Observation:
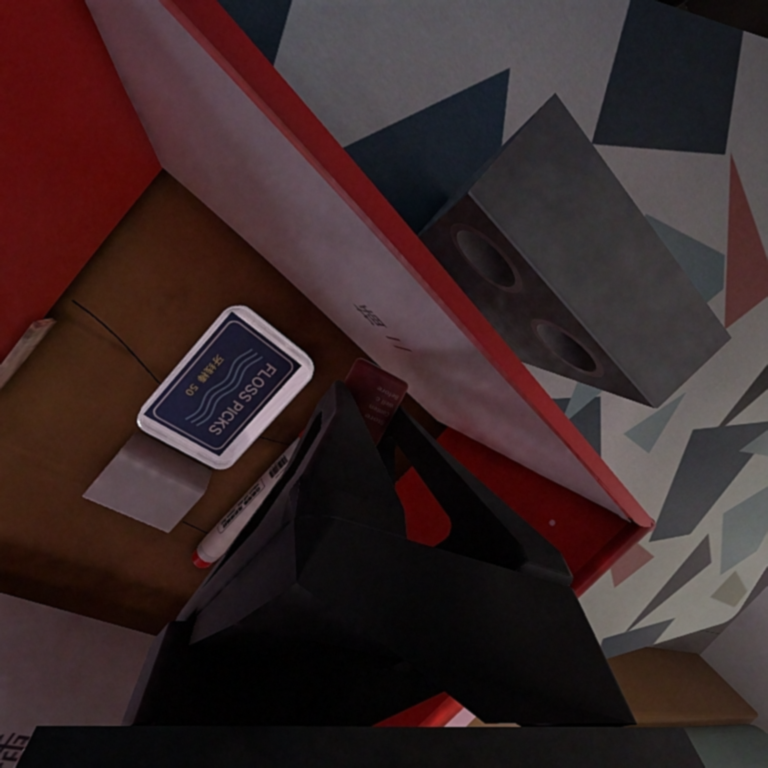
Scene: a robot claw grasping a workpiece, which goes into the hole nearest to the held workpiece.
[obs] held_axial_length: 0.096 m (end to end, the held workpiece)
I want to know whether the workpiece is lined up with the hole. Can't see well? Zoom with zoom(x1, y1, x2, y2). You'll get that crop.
zoom(310, 210, 590, 490)
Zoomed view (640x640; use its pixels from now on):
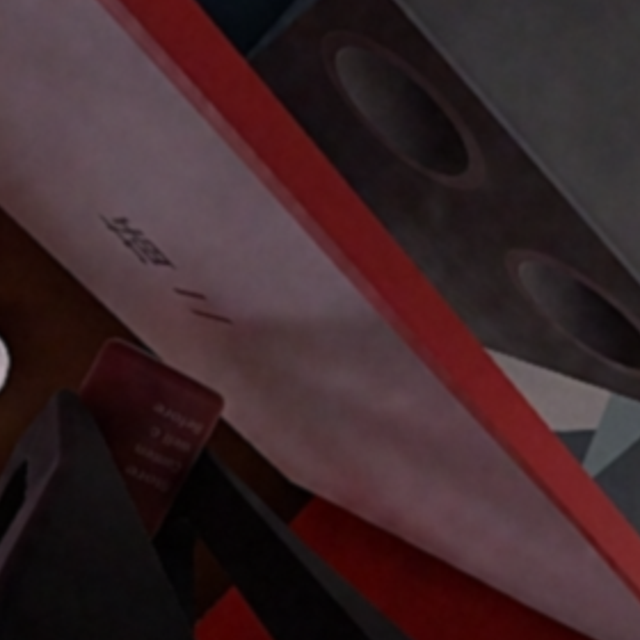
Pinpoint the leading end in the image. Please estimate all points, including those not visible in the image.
(170, 365)
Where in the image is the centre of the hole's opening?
(400, 114)
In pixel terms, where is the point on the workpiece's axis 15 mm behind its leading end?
(127, 444)
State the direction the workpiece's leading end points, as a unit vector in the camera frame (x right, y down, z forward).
[0.48, -0.88, -0.05]
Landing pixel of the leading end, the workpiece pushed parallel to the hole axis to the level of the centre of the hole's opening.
(399, 114)
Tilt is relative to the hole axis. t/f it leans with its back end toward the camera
true
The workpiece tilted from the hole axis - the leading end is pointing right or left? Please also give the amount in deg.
Left, 14 degrees
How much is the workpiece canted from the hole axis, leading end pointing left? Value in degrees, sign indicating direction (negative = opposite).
14
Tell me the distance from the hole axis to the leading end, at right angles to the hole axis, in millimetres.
0.4 mm
